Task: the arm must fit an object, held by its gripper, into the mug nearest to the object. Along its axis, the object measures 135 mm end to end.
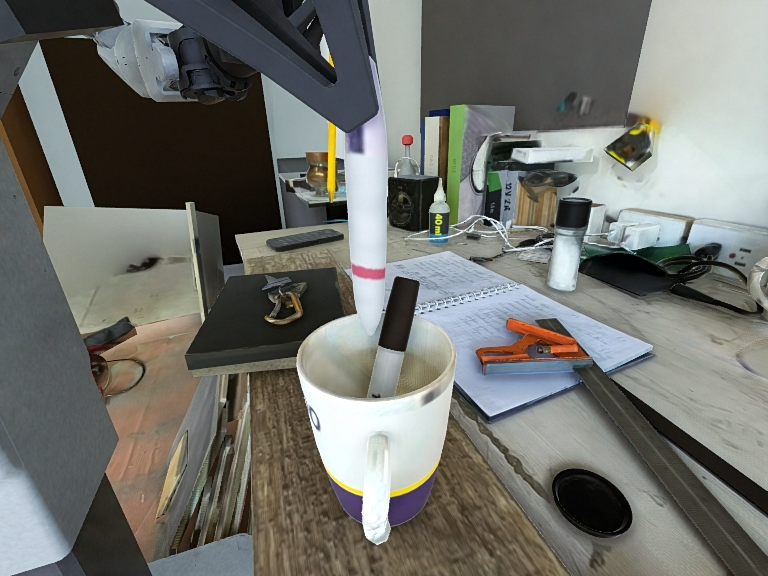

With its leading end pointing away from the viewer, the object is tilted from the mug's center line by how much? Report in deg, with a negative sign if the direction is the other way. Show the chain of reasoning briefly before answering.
If it were straight, the object would be seen about 59° from end-on
It's seen about 43° from end-on
Its back end leans 59 - 43 = 16° toward the viewer, so its leading end points away from the viewer
Answer: 16
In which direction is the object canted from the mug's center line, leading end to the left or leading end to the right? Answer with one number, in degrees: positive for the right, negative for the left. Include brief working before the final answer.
Leading end at (370, 335)
50 mm back along its center line: (368, 264)
If it were straight, that would be at (366, 251)
The difference has a component of 1.6 px to the right
At about 2.01 px/mm, that's 1.6 / 2.01 = 0.8 mm
Its back end leans asin(0.8 / 50) = 1° that way, so its leading end points to the left
Answer: -1
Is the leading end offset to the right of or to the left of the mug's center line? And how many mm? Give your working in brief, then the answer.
Leading end at (370, 335), mug at (376, 349)
Gap along the axis ≈ 1.4 mm
Pushed straight in, it lands at (370, 337)
Its miss has a component of 5.2 px to the left
Scale that way ≈ 1.8 px/mm
Offset = 5.2 / 1.8 = 2.9 mm
Answer: 2.9 mm left
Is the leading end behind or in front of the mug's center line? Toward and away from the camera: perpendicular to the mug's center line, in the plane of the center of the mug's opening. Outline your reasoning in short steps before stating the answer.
Leading end at (370, 335), mug at (376, 349)
Gap along the axis ≈ 1.4 mm
Pushed straight in, it lands at (370, 337)
Its miss has a component of 11.9 px away from the viewer
Scale that way ≈ 0.96 px/mm
Offset = 11.9 / 0.96 = 12.4 mm
Answer: Behind
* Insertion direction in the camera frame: [0.03, 0.92, 0.39]
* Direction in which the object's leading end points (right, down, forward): [-0.01, 0.77, 0.64]
